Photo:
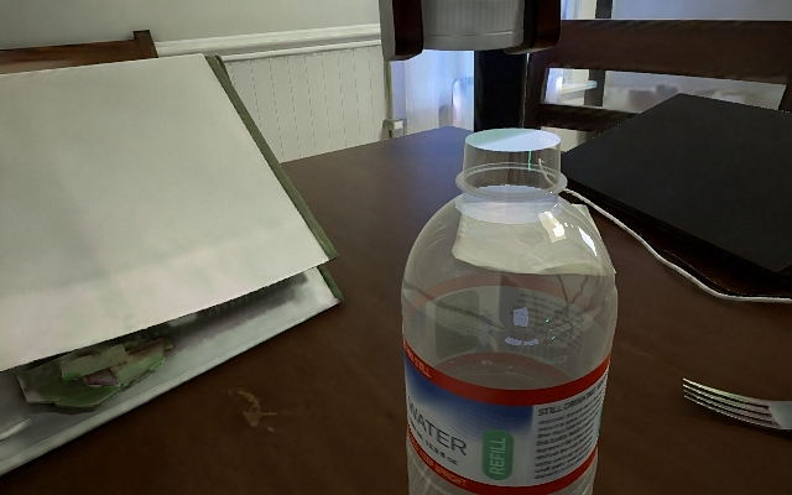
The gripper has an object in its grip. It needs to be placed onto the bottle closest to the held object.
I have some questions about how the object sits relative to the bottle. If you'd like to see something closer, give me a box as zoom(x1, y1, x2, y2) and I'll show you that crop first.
zoom(270, 0, 610, 340)
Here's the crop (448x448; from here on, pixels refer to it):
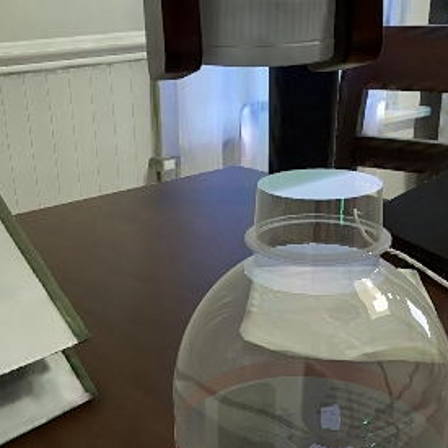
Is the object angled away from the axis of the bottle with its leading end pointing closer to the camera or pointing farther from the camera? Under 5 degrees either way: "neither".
neither
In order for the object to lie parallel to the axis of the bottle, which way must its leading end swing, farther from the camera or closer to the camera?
closer
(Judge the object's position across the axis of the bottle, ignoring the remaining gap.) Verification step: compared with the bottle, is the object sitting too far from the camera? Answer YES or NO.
YES
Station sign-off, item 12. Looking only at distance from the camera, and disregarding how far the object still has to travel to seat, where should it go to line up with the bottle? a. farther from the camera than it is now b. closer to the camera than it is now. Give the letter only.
b
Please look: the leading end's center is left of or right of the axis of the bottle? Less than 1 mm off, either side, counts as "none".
left
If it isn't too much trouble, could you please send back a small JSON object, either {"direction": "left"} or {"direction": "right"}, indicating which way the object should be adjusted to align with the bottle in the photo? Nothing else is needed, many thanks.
{"direction": "right"}
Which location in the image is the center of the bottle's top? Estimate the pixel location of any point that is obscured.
[319, 182]
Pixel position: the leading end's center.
[256, 56]
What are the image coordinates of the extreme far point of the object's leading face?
[259, 48]
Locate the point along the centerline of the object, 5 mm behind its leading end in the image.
[257, 28]
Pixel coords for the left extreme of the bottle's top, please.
[256, 183]
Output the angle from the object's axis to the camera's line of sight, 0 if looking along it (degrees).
83.2 degrees
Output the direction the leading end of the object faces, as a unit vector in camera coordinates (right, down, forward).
[0.03, 0.88, 0.47]
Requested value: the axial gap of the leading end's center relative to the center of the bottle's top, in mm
23.8 mm
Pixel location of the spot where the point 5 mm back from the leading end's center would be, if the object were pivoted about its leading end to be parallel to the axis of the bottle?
[256, 28]
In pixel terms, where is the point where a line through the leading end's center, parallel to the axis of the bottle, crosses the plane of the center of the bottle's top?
[255, 179]
